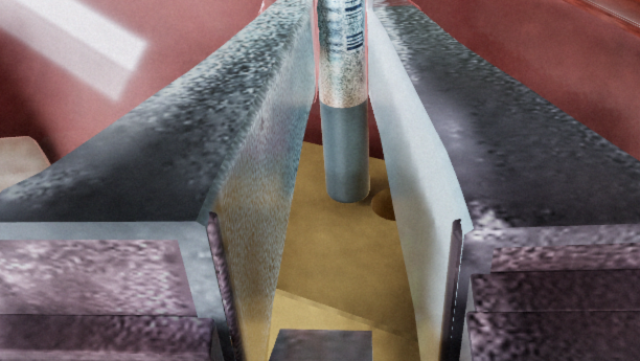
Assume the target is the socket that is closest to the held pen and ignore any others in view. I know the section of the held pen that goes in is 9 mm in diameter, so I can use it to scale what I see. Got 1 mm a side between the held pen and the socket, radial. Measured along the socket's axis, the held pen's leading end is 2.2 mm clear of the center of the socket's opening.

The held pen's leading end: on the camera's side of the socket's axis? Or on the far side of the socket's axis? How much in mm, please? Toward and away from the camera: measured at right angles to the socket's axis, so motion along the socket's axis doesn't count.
far side, 2 mm
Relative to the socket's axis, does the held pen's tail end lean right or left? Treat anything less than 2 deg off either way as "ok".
ok
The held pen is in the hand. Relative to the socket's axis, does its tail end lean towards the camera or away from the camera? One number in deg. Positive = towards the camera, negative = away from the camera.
0
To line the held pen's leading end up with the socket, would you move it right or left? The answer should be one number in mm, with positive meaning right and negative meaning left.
10
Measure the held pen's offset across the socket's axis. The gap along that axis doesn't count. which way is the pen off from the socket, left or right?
left
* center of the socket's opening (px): [399, 203]
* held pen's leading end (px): [348, 192]
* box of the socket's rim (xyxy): [370, 186, 427, 221]
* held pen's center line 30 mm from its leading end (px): [341, 59]
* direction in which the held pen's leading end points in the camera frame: [0.09, 0.88, 0.47]
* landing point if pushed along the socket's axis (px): [348, 200]
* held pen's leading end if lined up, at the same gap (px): [398, 194]
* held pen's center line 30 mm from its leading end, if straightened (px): [338, 59]
